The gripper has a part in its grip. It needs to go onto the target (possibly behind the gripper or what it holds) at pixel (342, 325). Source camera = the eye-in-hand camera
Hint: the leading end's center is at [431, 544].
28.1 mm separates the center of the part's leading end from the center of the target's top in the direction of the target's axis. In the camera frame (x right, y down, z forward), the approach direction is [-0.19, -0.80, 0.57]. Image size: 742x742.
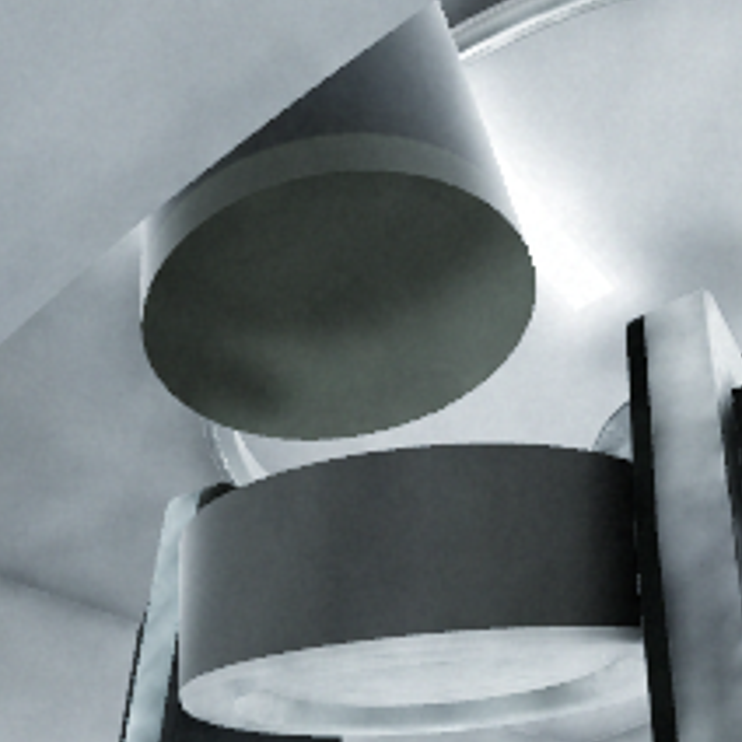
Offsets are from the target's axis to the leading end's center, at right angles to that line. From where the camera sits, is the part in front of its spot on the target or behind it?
in front

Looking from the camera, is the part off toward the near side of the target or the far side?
Near side

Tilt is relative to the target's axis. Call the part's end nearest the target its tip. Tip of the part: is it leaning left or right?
Right.

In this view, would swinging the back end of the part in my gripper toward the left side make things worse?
Yes

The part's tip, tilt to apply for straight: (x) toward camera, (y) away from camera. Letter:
y
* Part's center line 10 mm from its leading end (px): [441, 664]
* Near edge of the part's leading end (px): [412, 445]
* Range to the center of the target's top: 9.9 cm
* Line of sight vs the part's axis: 72 degrees
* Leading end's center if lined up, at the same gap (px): [388, 573]
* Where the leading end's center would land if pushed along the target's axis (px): [377, 293]
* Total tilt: 11 degrees
